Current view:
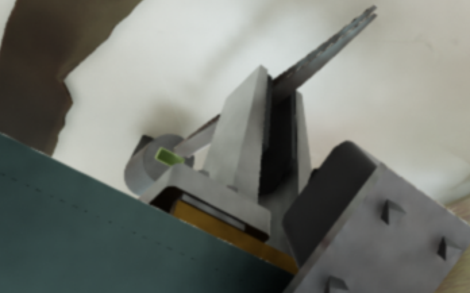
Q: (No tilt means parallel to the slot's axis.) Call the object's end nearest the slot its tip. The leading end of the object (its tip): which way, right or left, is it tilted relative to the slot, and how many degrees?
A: Left, 5°
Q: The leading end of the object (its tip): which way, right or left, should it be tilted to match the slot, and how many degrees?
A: Right, 5°
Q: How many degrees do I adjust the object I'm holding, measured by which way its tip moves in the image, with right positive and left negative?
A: 5°
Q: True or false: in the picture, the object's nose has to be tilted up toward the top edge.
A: True
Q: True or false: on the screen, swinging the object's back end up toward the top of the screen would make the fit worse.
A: True
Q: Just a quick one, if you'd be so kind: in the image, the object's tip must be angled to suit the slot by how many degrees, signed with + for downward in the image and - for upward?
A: -7°
